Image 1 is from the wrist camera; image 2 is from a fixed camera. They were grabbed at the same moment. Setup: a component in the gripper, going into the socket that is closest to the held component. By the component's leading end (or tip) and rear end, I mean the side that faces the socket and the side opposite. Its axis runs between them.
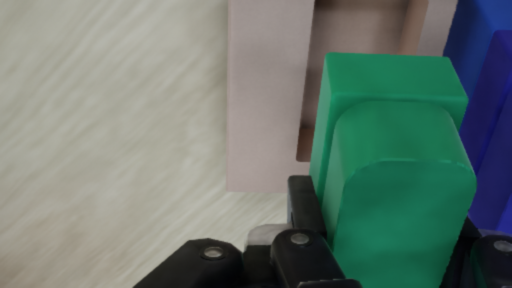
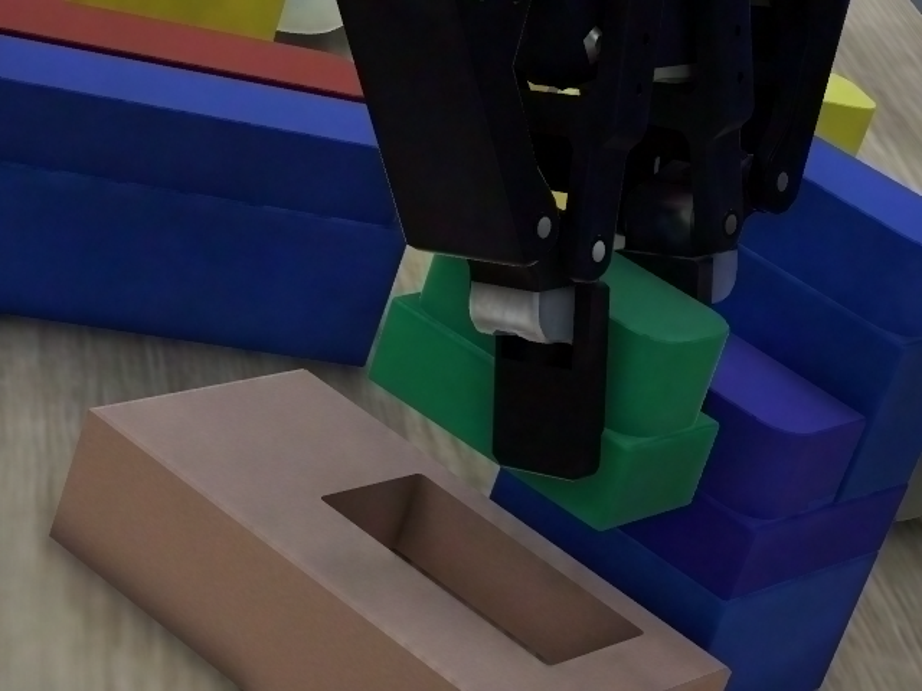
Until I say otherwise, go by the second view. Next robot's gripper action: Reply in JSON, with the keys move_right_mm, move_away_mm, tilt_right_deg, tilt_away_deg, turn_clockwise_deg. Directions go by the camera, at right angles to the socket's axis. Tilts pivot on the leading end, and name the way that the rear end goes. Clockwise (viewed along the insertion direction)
{"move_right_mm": 0.3, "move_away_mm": 0.4, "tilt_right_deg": 1, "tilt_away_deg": 0, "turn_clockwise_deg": 0}
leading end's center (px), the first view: (367, 149)
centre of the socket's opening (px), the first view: (355, 89)
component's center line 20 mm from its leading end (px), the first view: (378, 200)
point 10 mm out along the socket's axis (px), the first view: (359, 107)
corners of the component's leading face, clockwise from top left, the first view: (324, 51), (450, 56), (401, 227), (301, 224)
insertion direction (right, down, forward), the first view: [-0.01, -0.65, 0.76]
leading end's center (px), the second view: (527, 440)
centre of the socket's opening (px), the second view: (481, 565)
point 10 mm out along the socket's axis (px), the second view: (497, 523)
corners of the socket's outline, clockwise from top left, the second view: (317, 497), (420, 472), (646, 633), (548, 666)
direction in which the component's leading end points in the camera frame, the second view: [-0.29, 0.87, 0.39]
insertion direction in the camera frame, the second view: [-0.31, 0.87, 0.39]
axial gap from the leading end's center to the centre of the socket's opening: 29.6 mm
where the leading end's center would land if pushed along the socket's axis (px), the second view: (479, 565)
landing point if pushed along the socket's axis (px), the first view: (354, 89)
